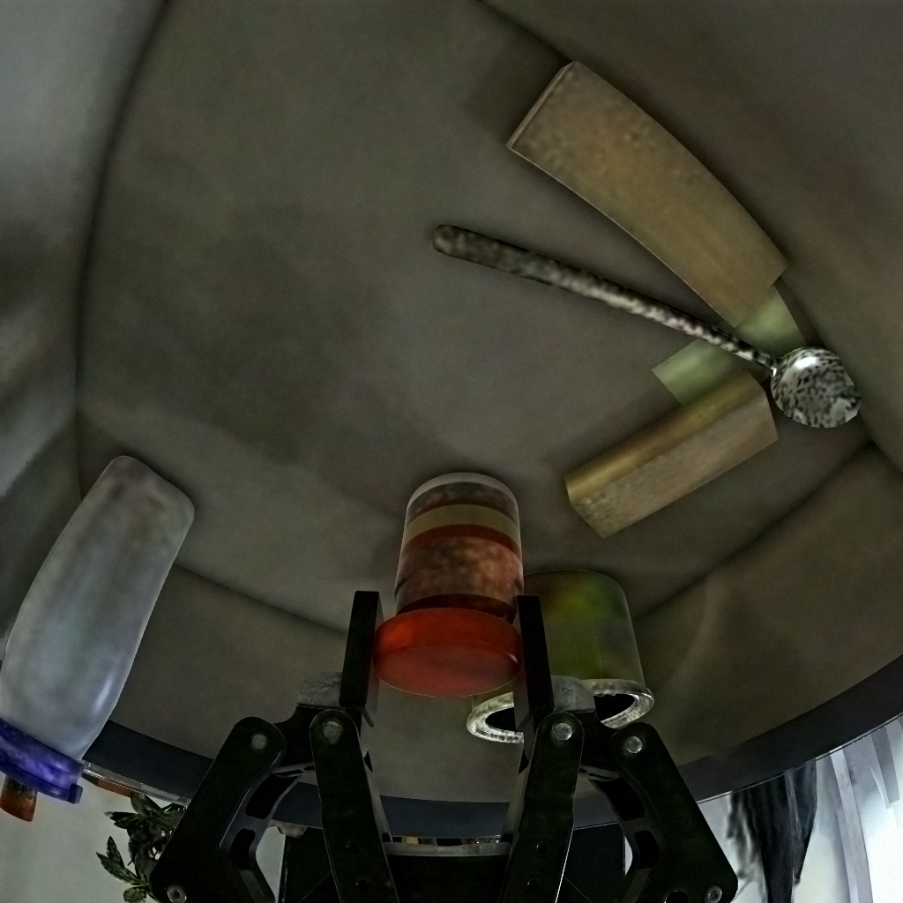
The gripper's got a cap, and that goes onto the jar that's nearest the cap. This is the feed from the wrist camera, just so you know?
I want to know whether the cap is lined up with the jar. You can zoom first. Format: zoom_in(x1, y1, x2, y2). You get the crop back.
zoom_in(330, 490, 590, 750)
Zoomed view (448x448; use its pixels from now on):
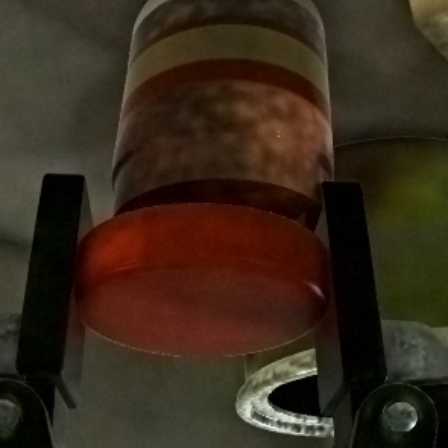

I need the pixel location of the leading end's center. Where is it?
(201, 264)

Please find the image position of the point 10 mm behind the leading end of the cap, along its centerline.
(200, 316)

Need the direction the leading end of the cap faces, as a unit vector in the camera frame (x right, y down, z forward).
[0.01, -0.63, 0.77]

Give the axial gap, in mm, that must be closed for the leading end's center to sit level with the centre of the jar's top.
7 mm

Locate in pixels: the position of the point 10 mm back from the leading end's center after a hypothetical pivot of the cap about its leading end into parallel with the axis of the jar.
(200, 317)

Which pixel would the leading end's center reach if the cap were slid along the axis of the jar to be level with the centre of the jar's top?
(202, 228)

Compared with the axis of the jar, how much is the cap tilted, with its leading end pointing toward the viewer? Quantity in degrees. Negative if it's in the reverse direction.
-1

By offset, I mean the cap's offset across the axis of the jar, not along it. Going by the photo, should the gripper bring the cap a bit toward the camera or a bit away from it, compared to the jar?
A bit away from the camera, 3 mm.

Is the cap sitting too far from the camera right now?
No

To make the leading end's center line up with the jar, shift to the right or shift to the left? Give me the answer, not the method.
Right

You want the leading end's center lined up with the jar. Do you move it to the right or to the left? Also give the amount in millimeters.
3 mm right
